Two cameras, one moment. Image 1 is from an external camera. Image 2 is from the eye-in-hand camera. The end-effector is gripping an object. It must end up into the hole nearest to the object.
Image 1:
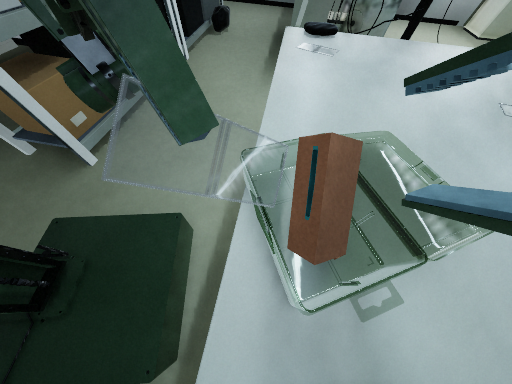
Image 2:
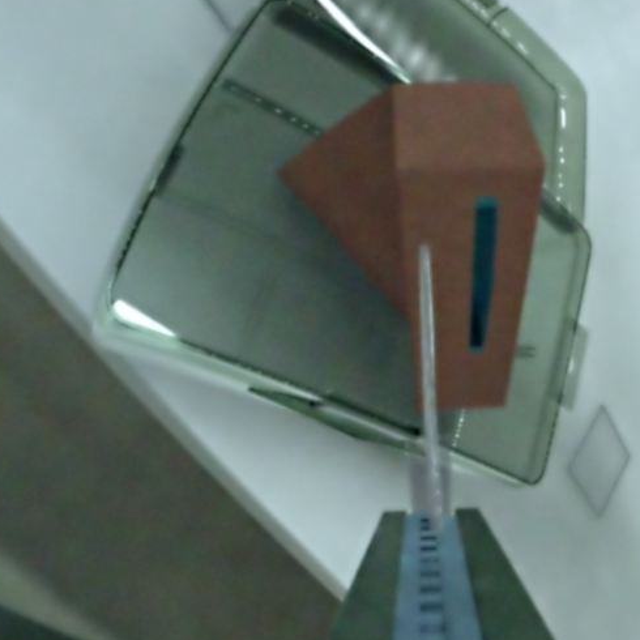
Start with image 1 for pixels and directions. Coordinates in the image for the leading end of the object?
(281, 177)
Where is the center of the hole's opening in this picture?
(311, 184)
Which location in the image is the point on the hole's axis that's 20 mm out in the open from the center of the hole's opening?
(293, 183)
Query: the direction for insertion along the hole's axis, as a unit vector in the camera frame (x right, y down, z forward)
[0.84, 0.00, 0.54]
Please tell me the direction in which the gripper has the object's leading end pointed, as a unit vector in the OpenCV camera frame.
[0.81, 0.17, 0.56]
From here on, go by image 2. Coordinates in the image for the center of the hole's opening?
(482, 285)
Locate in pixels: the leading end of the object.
(428, 334)
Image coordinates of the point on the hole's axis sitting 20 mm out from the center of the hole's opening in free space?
(490, 344)
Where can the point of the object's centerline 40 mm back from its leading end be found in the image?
(438, 472)
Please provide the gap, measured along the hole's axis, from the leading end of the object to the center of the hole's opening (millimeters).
19 mm
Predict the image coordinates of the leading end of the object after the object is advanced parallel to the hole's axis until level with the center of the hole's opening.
(424, 278)
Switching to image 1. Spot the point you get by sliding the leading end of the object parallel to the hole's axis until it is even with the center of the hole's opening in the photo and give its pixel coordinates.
(298, 178)
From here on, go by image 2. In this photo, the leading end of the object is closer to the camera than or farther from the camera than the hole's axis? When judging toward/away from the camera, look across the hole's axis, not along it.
Closer
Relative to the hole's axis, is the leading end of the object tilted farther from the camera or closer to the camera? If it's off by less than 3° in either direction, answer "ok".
Farther
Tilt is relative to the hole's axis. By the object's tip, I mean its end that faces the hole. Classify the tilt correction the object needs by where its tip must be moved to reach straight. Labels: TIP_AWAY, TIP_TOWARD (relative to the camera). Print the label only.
TIP_TOWARD
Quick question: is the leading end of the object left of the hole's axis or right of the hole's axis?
Left
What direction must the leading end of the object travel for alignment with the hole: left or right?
Right
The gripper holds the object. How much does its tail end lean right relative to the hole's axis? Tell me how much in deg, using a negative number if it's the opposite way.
1
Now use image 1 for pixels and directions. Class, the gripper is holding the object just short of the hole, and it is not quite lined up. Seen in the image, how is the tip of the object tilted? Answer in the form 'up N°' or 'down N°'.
down 10°
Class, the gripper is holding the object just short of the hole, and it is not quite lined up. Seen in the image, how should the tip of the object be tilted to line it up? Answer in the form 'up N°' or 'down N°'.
up 10°
